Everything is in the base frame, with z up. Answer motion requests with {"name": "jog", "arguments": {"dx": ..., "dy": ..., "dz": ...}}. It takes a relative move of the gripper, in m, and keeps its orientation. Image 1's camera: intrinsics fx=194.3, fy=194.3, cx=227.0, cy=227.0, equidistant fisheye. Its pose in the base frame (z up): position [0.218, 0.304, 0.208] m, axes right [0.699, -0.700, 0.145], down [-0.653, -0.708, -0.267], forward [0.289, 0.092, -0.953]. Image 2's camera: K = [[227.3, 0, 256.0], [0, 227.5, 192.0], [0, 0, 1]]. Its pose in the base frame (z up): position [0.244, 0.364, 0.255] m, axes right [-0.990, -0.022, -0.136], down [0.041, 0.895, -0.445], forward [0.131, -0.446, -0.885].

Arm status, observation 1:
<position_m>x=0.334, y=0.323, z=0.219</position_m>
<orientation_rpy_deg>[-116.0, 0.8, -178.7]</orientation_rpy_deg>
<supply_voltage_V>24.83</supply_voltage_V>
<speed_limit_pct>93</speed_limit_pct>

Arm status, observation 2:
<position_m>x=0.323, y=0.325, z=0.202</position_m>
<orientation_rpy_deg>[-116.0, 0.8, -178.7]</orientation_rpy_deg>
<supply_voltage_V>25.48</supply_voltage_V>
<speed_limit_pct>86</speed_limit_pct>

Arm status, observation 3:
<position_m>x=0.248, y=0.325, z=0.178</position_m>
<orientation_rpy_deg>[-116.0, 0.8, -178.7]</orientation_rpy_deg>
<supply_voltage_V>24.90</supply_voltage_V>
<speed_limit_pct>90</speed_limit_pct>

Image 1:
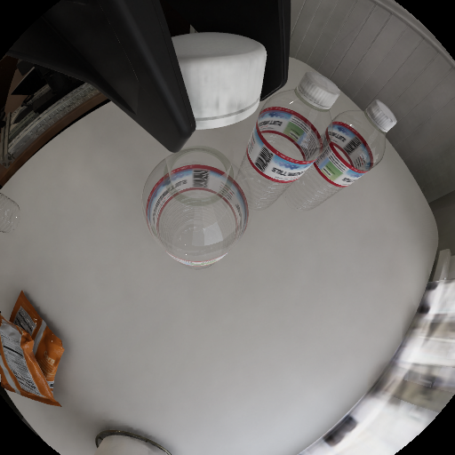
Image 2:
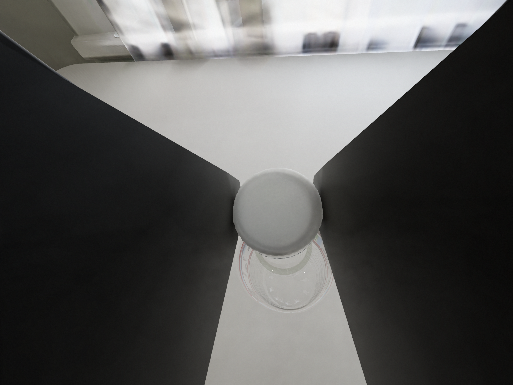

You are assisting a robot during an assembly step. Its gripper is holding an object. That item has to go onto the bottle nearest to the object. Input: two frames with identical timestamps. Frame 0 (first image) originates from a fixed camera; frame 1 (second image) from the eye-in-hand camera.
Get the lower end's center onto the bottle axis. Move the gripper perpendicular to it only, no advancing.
{"name": "jog", "arguments": {"dx": 0.000, "dy": 0.000, "dz": 0.000}}
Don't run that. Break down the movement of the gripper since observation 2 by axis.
x=-0.075, y=0.000, z=-0.024
